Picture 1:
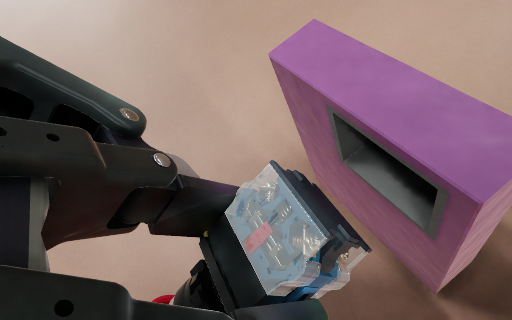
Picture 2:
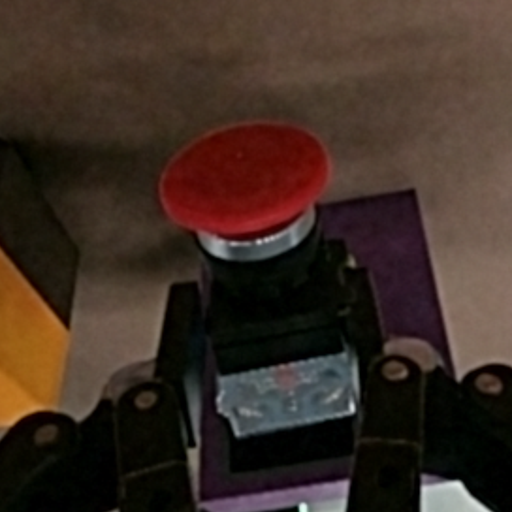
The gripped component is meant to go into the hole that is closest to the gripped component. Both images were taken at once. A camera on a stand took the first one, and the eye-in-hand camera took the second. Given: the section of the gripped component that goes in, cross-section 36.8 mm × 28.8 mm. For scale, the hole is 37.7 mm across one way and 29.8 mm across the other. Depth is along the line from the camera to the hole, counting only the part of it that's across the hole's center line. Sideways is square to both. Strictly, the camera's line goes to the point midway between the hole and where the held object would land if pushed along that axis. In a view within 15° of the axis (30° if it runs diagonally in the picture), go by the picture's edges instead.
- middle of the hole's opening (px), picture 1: (380, 172)
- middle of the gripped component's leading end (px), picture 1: (324, 201)
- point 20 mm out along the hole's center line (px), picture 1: (331, 212)
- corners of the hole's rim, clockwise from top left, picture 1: (332, 112), (437, 189), (427, 232), (343, 161)
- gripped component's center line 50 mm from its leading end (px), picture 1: (226, 300)
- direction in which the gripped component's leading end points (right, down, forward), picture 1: [0.65, -0.73, -0.23]
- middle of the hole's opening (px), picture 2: (289, 412)
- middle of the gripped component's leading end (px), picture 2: (291, 387)
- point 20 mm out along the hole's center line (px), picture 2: (275, 391)
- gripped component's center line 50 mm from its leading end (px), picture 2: (263, 255)
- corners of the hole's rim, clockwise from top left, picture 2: (228, 374), (344, 356), (355, 454), (229, 474)
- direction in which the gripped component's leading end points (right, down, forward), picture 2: [0.11, 0.84, 0.52]
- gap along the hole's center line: 19 mm
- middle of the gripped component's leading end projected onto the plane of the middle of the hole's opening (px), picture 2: (303, 408)
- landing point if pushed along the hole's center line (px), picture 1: (369, 164)
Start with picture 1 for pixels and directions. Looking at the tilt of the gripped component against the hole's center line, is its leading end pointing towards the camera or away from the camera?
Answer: towards
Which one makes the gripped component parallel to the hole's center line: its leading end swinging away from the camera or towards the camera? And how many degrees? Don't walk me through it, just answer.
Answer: away, 20°
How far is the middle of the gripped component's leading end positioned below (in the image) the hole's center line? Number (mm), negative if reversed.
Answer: -4
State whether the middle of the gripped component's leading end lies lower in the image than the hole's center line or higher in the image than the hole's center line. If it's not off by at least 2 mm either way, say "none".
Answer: higher
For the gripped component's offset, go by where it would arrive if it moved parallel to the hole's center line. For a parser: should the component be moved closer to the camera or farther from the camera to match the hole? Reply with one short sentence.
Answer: It should be moved closer to the camera.
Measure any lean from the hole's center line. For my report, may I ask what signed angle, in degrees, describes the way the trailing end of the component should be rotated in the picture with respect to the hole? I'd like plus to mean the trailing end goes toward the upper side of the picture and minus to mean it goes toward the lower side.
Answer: +5°
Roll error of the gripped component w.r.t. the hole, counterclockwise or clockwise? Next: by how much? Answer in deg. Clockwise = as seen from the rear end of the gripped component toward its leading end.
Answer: counterclockwise, 5°
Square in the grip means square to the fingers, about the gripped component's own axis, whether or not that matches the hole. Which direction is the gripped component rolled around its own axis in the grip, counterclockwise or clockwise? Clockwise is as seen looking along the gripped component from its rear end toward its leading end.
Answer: counterclockwise
